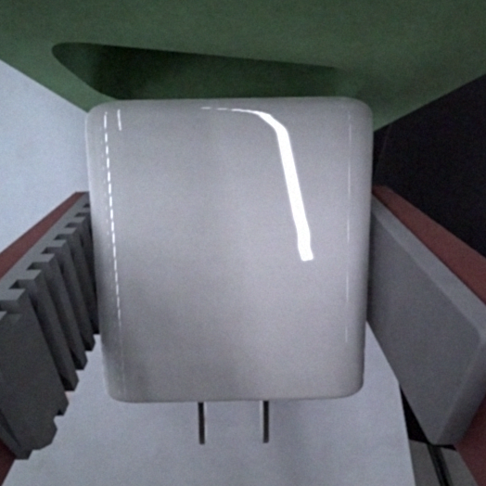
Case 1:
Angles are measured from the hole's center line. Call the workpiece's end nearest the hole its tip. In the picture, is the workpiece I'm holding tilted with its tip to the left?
Yes
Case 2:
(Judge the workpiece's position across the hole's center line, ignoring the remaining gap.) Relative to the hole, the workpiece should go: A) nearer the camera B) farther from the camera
B
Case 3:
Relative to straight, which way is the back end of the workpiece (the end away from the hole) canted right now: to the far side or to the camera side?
Camera side
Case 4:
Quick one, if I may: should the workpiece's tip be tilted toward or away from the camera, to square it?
Toward
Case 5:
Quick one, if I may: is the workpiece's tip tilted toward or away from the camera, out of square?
Away
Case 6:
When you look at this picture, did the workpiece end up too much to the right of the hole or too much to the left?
right
